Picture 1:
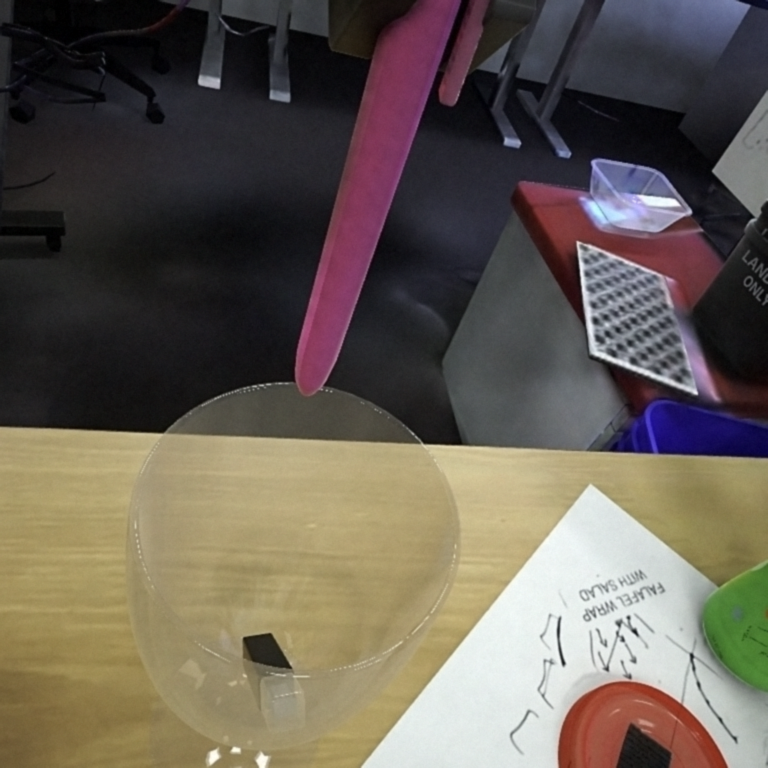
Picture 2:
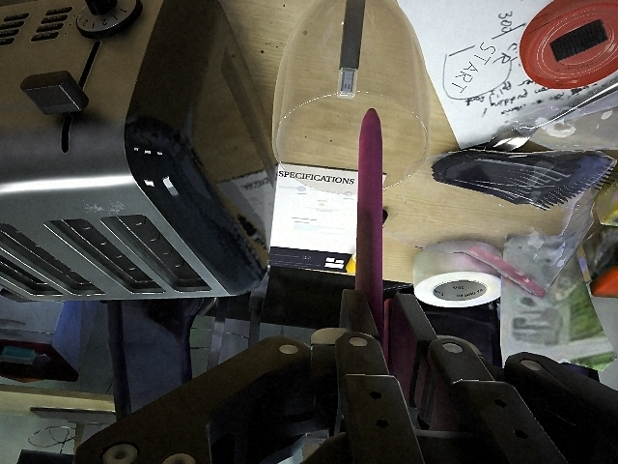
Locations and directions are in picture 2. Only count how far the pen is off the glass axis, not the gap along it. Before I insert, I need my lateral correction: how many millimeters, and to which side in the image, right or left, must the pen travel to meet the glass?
10.0 mm, left
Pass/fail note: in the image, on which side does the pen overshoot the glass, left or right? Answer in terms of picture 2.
Right
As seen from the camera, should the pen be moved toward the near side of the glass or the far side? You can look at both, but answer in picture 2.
far
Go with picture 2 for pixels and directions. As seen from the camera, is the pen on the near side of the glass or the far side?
near
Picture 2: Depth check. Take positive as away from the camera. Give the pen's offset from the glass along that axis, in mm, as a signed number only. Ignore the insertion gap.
-30.9
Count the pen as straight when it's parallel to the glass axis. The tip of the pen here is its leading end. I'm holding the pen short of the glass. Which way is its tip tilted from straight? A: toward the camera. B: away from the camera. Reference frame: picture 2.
A
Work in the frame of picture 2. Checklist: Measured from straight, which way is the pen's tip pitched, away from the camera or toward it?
The tip is pitched 5° toward the camera.
